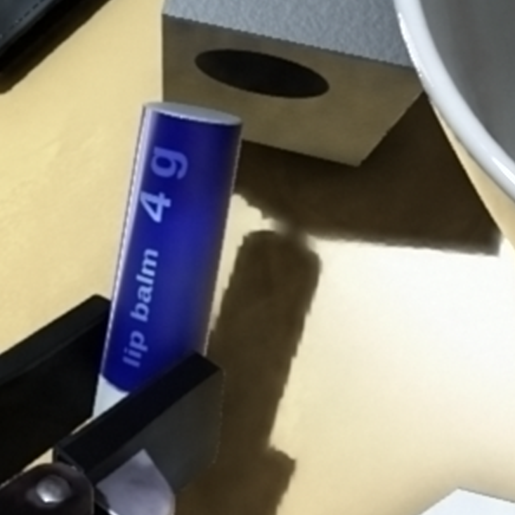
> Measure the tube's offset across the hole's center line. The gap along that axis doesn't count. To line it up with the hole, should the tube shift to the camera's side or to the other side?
the camera's side
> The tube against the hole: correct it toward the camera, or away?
toward the camera
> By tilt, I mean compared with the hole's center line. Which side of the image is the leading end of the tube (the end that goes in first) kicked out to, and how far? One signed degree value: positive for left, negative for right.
3°
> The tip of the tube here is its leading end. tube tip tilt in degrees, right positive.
-3
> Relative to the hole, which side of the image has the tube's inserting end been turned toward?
Left
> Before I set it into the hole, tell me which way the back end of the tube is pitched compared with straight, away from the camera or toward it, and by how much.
Away from the camera by 22°
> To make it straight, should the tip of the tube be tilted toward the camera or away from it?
The tip should be tilted 22° away from the camera.
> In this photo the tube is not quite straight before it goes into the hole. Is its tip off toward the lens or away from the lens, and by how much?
Toward the lens, 22°
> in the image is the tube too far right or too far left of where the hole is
too far left
